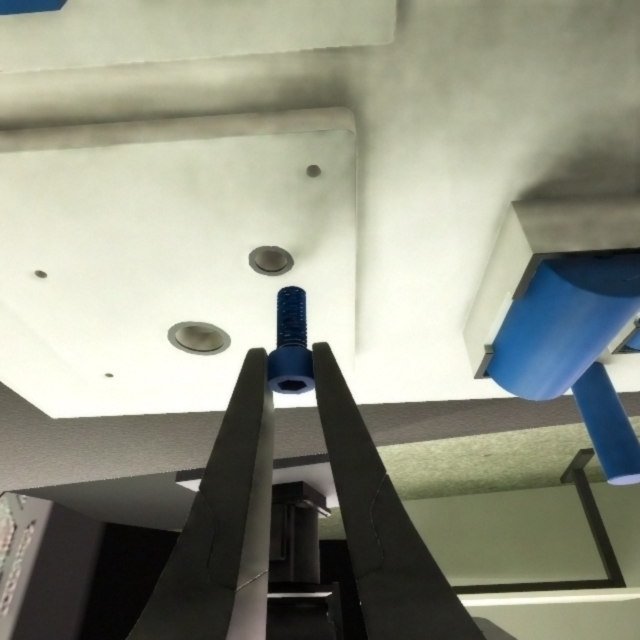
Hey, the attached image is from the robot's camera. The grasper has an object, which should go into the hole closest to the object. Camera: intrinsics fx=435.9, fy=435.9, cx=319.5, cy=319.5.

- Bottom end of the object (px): (291, 293)
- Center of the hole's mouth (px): (270, 261)
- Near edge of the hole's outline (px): (271, 250)
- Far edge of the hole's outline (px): (270, 272)
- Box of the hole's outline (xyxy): [254, 250, 286, 272]
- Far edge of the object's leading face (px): (290, 301)
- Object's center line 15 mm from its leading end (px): (291, 339)
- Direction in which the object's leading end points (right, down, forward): [-0.04, -0.85, 0.52]
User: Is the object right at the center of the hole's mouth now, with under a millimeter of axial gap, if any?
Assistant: No
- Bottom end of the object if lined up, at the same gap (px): (269, 284)
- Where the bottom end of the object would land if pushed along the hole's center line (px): (292, 270)
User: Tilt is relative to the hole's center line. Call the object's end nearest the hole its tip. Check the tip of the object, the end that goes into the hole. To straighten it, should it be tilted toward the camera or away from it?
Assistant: Away from it
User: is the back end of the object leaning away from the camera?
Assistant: yes
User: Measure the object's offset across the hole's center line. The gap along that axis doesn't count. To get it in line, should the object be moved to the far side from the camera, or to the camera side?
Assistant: To the camera side, 3.3 mm.
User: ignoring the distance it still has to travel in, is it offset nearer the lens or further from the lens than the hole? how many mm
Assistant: further from the lens, 3.3 mm
